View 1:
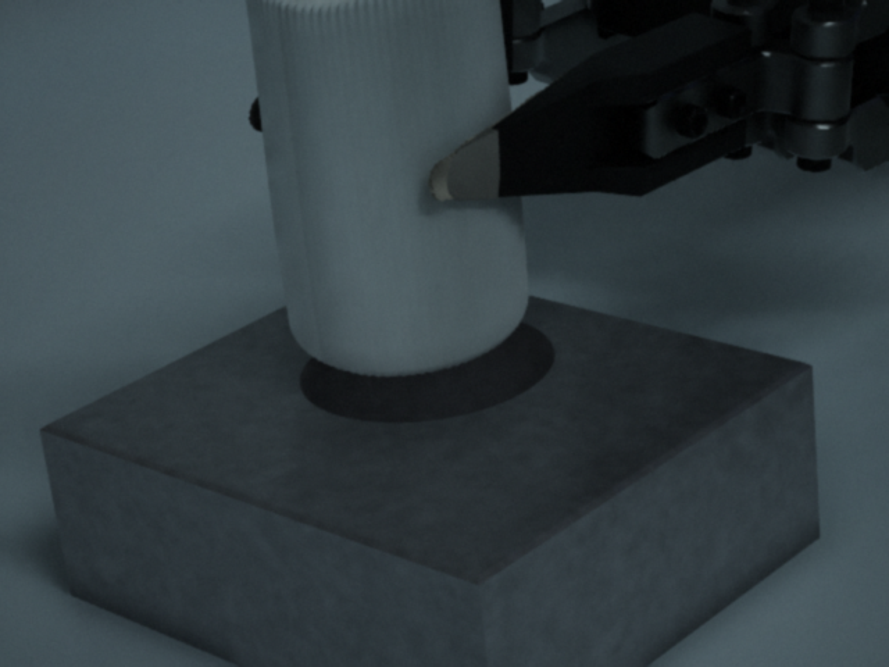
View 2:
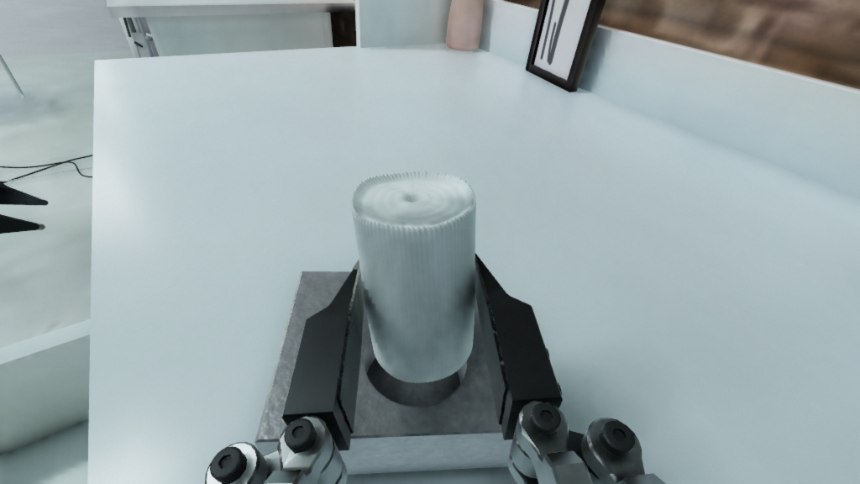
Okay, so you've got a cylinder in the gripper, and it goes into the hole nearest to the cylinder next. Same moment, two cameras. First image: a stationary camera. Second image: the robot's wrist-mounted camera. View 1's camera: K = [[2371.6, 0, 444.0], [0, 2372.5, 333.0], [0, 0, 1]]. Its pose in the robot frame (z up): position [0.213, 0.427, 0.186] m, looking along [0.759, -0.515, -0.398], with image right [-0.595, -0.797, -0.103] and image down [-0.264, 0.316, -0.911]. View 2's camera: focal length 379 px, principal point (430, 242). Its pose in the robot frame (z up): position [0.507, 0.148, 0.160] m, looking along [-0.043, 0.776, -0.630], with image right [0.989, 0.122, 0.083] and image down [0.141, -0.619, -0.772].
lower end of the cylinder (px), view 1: (410, 317)
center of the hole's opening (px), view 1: (427, 365)
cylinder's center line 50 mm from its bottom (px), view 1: (377, 31)
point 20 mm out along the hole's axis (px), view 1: (413, 249)
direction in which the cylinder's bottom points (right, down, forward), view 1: [0.09, 0.84, 0.53]
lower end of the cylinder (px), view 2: (423, 342)
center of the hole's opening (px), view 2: (415, 355)
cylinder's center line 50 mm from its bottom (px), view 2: (415, 231)
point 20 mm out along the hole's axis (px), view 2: (419, 323)
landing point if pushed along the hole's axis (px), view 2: (421, 355)
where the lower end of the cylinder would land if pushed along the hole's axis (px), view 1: (415, 362)

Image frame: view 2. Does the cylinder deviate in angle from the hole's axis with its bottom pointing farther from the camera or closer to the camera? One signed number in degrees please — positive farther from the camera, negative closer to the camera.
-5

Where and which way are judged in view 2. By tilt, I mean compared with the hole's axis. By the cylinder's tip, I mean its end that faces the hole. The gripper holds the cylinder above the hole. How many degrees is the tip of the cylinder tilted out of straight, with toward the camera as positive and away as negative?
+5°
